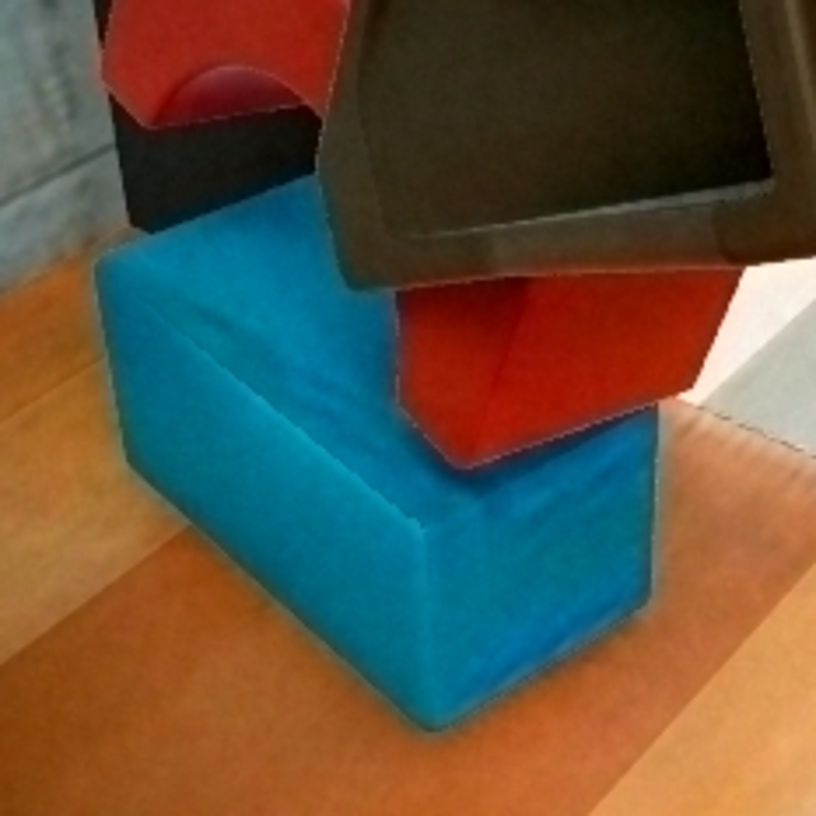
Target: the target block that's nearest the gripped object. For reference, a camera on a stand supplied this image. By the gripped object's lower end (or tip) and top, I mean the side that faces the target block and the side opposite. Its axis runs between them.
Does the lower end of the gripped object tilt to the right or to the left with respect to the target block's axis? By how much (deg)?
Left, 17°
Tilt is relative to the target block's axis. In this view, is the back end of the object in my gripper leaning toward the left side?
No
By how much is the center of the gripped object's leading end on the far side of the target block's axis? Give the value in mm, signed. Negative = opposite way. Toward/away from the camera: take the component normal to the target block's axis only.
1
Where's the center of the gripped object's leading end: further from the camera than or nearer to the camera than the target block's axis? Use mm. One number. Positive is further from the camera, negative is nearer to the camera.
1
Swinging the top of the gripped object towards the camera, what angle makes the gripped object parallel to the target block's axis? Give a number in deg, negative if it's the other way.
-5
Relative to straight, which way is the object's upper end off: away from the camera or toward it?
Its upper end is off toward the camera.
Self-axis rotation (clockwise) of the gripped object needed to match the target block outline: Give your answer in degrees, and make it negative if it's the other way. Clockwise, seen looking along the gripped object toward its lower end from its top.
0
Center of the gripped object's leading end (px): [394, 236]
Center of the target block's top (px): [367, 321]
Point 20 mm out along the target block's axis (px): [355, 149]
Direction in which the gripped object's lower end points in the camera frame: [-0.38, 0.74, 0.55]
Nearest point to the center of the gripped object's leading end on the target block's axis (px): [362, 240]
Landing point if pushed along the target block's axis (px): [399, 315]
